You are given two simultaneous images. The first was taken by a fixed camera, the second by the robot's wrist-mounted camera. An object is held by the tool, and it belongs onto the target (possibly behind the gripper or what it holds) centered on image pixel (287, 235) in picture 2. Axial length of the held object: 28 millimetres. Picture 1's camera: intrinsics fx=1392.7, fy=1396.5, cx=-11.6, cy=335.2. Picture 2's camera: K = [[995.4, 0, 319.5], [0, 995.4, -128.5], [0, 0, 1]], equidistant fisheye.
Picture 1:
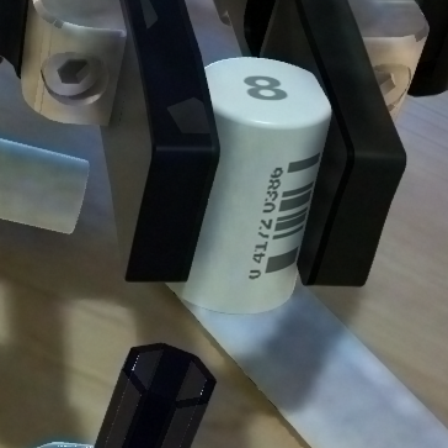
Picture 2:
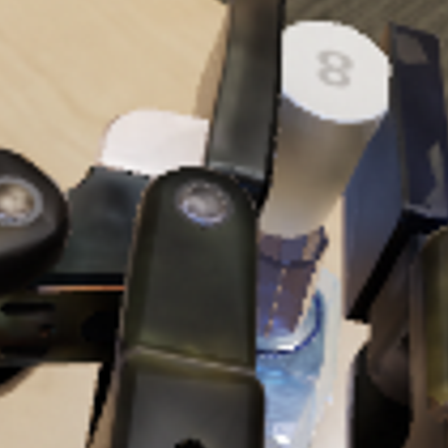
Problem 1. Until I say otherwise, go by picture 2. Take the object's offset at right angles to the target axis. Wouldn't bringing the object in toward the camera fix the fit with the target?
No
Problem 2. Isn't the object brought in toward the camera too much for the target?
Yes
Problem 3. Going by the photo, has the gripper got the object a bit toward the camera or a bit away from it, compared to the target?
A bit toward the camera, 3 mm.
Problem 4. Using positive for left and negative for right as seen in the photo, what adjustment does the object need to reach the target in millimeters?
-3 mm
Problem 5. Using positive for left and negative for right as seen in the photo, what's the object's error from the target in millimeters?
+3 mm
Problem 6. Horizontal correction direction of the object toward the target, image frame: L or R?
R
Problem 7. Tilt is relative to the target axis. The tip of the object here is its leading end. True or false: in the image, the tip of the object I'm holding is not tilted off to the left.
False
